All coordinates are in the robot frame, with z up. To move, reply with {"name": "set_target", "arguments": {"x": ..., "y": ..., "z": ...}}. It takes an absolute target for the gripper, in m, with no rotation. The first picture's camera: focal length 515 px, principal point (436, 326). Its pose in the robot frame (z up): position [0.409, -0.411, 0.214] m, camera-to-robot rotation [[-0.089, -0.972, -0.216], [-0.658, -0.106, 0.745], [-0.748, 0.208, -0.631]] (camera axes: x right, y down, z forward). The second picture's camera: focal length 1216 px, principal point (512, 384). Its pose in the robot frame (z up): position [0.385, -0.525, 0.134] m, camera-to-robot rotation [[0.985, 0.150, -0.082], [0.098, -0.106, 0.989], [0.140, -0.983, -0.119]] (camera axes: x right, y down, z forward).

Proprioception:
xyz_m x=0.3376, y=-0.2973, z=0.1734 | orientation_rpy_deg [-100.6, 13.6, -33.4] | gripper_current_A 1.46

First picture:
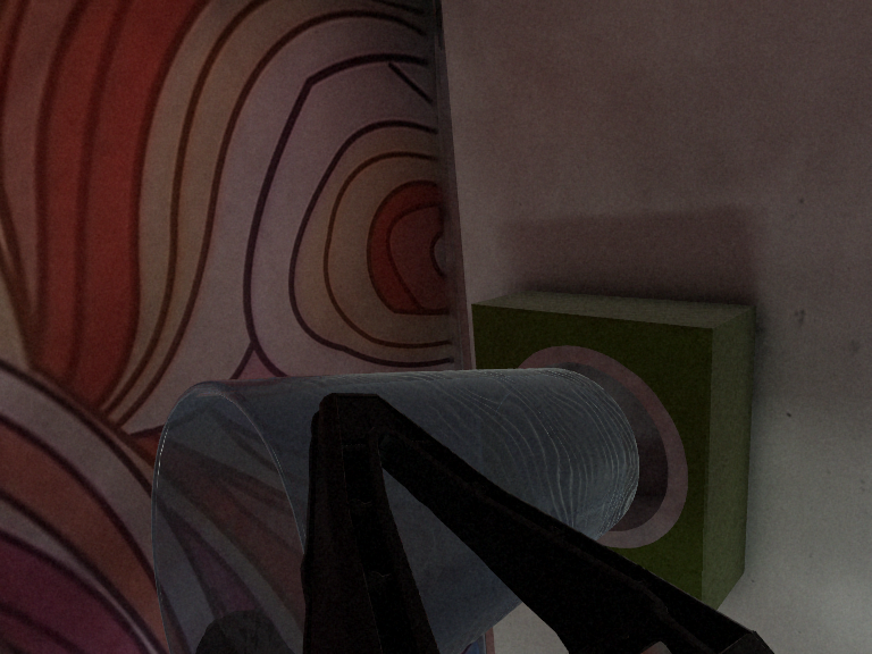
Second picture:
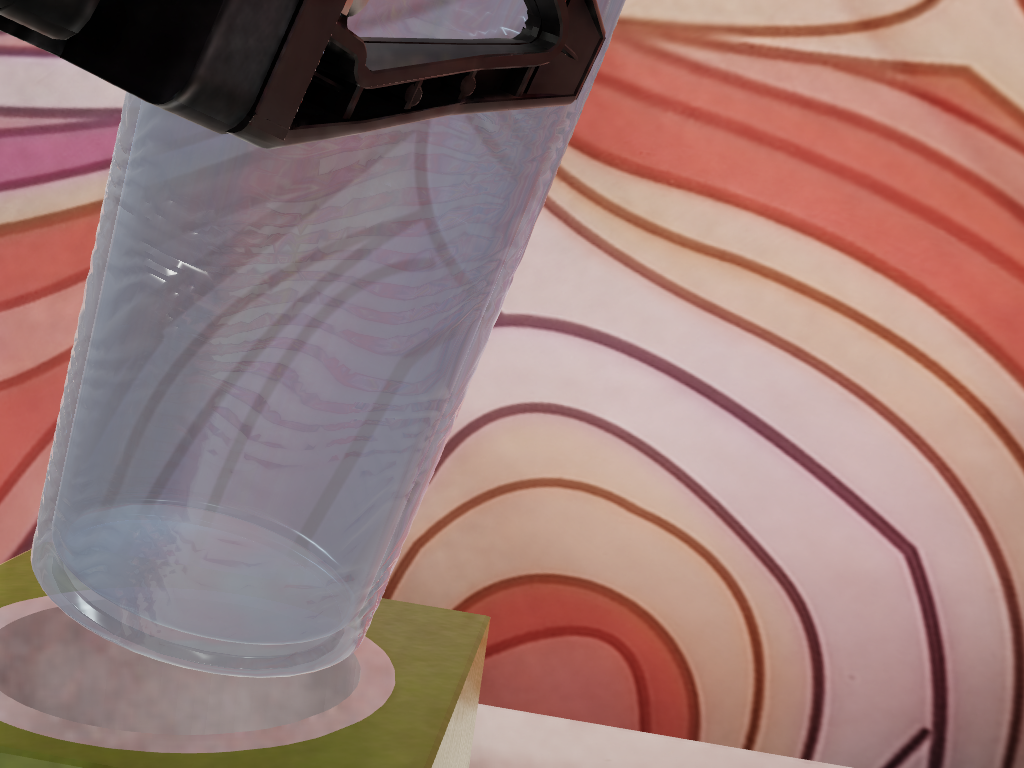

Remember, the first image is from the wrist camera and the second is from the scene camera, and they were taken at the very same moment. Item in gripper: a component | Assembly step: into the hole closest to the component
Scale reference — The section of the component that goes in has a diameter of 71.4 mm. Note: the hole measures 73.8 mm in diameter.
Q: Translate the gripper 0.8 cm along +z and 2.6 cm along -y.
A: {"name": "set_target", "arguments": {"x": 0.3376, "y": -0.3233, "z": 0.1814}}
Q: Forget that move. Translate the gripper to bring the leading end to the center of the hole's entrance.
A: {"name": "set_target", "arguments": {"x": 0.3343, "y": -0.2987, "z": 0.1594}}
